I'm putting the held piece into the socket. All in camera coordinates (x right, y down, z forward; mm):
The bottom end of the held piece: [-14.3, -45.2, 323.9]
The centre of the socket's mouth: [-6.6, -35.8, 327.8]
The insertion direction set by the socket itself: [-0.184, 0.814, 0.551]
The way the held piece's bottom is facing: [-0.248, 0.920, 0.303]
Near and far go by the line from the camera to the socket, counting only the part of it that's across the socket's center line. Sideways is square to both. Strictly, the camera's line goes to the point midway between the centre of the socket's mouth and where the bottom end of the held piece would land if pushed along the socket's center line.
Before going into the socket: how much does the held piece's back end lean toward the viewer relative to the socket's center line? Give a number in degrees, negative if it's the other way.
-15.6
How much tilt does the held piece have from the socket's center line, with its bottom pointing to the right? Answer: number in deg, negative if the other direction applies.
-3.3
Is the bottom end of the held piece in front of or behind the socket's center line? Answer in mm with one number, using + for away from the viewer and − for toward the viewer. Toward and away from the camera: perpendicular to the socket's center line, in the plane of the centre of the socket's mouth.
2
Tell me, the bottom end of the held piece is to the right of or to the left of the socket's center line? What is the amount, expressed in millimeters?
left, 10 mm
